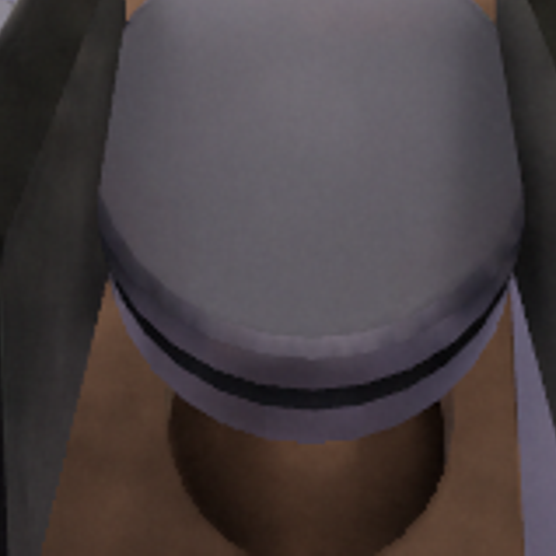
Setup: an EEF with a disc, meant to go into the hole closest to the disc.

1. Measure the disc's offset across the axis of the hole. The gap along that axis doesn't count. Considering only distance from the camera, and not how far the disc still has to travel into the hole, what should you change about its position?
Move it farther from the camera

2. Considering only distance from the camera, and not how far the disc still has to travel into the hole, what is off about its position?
It is too close to the camera

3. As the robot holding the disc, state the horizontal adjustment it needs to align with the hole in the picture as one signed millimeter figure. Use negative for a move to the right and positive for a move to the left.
-1.3 mm

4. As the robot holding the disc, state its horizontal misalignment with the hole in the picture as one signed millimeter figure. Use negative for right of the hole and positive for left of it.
+1.3 mm

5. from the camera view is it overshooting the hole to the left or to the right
to the left
